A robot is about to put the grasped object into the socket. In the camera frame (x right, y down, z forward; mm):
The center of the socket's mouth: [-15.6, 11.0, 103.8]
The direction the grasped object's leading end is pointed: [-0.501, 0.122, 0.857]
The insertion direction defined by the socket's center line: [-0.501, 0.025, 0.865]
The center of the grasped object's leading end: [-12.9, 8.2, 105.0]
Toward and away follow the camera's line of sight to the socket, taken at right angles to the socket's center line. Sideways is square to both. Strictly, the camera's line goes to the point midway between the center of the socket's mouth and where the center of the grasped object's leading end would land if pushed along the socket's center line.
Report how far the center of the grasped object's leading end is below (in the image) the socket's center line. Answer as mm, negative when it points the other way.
-3.3
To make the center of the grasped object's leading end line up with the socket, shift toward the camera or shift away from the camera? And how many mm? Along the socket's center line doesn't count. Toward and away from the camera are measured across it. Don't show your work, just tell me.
Toward, 2.4 mm
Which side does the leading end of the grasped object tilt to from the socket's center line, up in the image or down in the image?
Down
